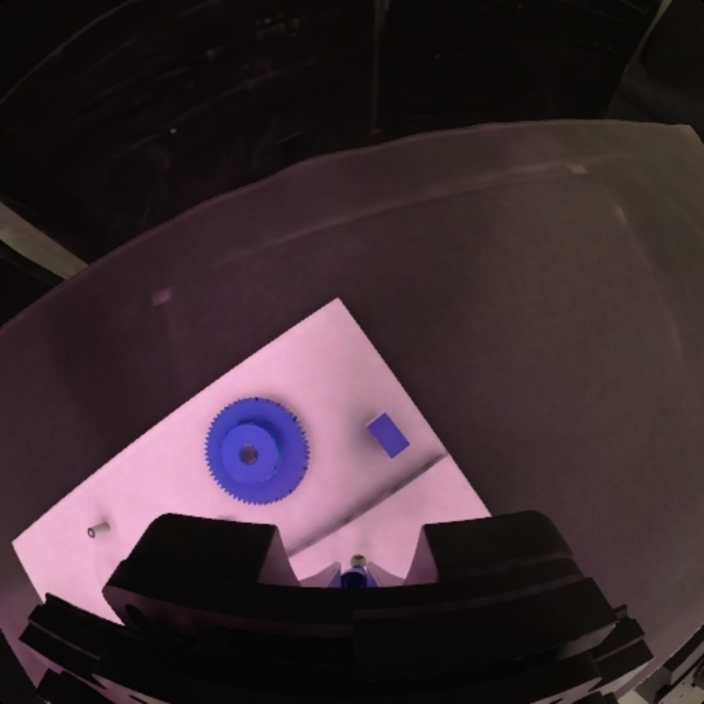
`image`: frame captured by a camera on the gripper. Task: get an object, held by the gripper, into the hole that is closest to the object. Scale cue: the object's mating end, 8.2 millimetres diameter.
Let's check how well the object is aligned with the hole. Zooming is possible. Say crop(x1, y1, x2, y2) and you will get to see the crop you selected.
crop(280, 520, 420, 660)
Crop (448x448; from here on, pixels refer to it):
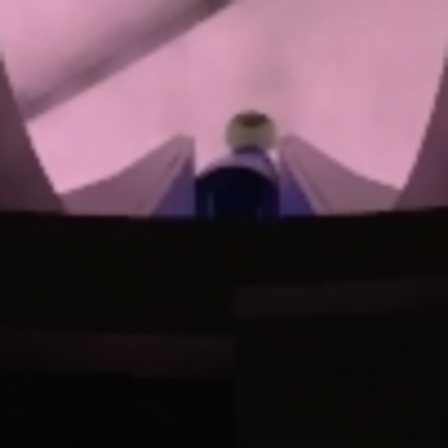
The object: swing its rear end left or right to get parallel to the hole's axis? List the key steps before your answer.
Leading end at (248, 169)
20 mm back along its center line: (237, 196)
If it were straight, that would be at (248, 227)
The difference has a component of 10.7 px left
At about 7.24 px/mm, that's 10.7 / 7.24 = 1.5 mm
Its rear end leans asin(1.5 / 20) = 4° that way, so its leading end points right
Final answer: Right
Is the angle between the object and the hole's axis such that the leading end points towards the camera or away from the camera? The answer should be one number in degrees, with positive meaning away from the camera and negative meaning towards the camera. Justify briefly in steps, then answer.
If it were straight, the object would be seen about 27° from end-on
It's seen about 13° from end-on
Its rear end leans 27 - 13 = 14° towards the camera, so its leading end points away from the camera
Final answer: 14
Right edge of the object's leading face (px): (275, 169)
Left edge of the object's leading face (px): (221, 169)
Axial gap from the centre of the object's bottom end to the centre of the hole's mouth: 19.6 mm
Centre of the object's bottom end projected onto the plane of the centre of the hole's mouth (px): (248, 121)
